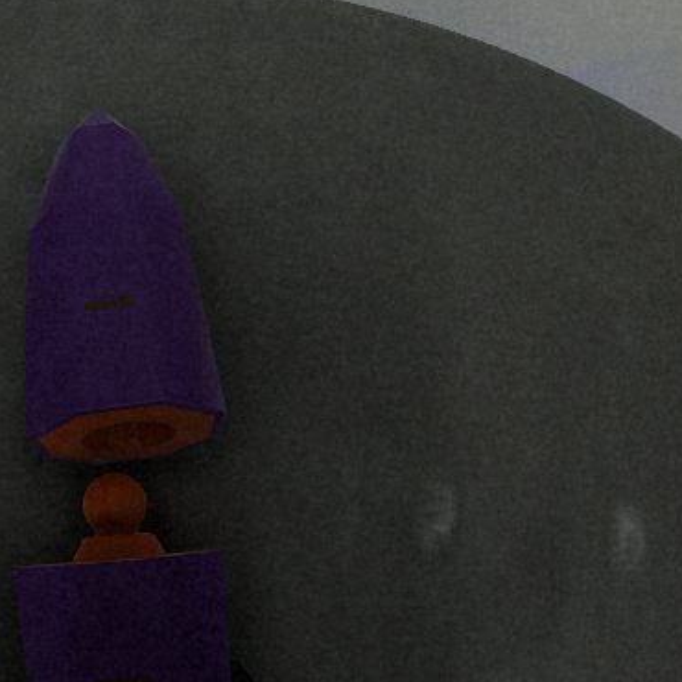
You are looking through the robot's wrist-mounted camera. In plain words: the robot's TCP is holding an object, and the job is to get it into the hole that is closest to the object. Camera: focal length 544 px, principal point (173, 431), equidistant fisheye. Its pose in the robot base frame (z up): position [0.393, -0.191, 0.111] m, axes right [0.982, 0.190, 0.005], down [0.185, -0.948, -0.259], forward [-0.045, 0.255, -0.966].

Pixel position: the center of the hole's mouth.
(128, 437)
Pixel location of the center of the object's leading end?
(112, 473)
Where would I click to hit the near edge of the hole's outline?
(128, 422)
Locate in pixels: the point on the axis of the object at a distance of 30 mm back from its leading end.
(128, 645)
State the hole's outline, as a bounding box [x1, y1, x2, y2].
[81, 422, 174, 450]
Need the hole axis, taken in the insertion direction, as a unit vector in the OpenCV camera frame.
[-0.13, -0.95, 0.28]
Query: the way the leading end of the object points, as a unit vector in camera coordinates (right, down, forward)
[-0.10, -0.97, 0.21]
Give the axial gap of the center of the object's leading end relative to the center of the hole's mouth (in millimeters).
6.2 mm
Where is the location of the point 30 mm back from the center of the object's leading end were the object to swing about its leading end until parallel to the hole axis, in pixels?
(133, 646)
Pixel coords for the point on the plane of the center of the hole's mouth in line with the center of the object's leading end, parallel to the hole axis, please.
(108, 439)
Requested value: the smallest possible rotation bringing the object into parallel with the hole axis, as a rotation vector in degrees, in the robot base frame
[-4, -1, 2]
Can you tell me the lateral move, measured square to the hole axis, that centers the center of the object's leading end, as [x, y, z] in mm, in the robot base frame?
[3.4, 1.2, -0.4]
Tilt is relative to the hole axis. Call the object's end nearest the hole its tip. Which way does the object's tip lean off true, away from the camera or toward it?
Toward
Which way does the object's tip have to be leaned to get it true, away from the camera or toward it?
Away
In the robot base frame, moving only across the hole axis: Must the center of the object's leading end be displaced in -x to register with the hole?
no
